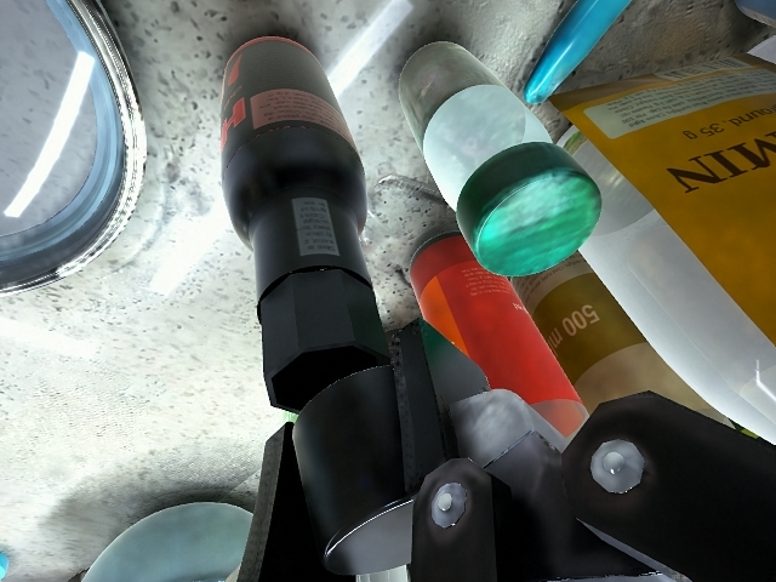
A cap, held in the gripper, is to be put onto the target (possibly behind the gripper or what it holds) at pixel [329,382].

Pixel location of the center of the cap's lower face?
(371, 416)
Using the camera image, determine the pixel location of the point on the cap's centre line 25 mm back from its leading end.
(409, 535)
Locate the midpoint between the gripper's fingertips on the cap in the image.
(370, 402)
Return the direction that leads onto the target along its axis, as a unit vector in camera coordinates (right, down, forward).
[-0.21, -0.70, 0.68]
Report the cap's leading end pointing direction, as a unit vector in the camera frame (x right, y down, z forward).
[-0.30, -0.66, 0.69]
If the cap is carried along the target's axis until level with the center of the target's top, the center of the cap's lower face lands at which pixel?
(363, 382)
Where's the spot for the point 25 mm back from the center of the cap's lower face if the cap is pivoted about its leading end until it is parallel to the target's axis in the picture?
(397, 540)
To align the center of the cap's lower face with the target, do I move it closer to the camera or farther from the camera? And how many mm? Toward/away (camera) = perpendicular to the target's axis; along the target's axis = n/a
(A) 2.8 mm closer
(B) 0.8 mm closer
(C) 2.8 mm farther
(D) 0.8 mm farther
A
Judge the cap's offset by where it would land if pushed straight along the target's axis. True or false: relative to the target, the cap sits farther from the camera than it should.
True
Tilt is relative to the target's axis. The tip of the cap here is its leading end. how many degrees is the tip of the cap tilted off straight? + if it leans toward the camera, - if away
-2°
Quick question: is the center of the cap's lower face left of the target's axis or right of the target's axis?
Right
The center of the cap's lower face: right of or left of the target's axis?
Right
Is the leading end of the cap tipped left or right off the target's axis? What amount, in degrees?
Left, 5°
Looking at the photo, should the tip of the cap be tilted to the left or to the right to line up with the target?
To the right.
